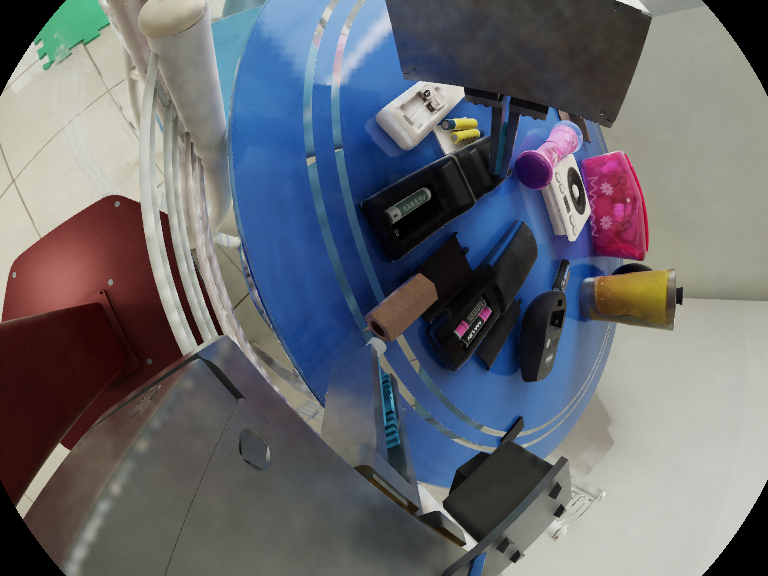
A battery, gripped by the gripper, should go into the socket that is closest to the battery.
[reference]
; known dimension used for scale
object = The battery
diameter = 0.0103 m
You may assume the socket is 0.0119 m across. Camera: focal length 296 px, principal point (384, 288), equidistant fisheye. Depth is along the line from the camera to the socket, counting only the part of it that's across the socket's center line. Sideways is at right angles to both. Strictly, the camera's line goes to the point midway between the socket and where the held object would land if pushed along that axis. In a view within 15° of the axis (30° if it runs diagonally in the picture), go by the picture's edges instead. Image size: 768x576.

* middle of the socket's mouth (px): (377, 329)
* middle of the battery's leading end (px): (379, 342)
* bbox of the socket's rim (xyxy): [370, 321, 384, 336]
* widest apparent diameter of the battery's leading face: 18 px
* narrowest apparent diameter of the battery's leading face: 9 px
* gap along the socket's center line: 6 mm
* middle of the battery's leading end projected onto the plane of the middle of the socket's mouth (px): (387, 335)
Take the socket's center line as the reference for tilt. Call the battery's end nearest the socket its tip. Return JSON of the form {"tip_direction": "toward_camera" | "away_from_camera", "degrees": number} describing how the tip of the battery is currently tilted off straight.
{"tip_direction": "away_from_camera", "degrees": 13}
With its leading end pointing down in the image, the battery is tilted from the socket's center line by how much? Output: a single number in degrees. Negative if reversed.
-8
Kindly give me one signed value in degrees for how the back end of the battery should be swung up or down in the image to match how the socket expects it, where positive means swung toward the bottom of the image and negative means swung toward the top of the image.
-8°
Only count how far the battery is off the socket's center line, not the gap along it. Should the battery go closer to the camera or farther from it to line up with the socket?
Farther
